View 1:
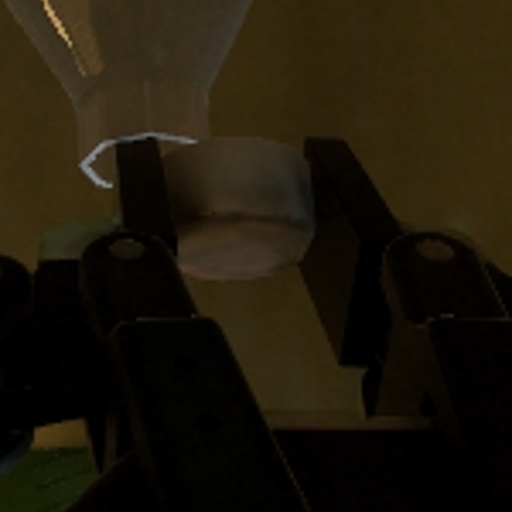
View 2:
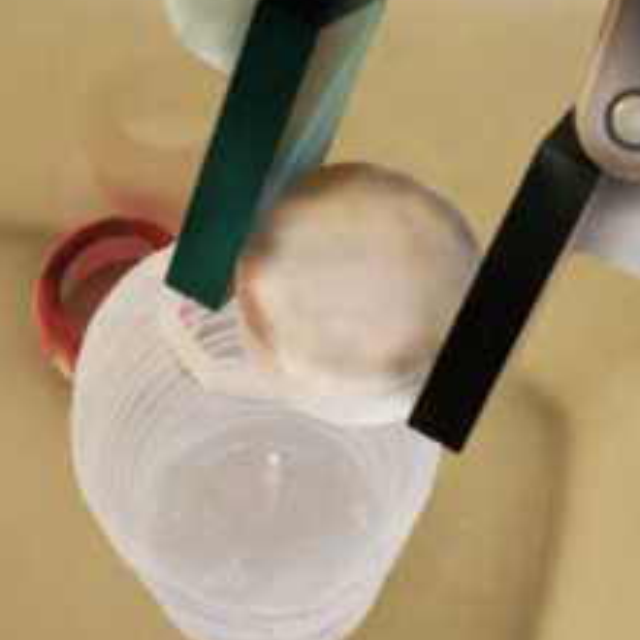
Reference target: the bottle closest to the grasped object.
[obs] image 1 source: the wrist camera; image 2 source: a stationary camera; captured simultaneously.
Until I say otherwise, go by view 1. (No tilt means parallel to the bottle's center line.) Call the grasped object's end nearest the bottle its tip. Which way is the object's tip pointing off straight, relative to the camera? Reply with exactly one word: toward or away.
away

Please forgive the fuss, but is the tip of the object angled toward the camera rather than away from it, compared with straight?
No

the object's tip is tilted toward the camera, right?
no

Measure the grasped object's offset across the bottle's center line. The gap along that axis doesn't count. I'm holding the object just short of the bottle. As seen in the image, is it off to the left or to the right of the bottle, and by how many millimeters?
To the right, 13.8 mm

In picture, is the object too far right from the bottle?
Yes
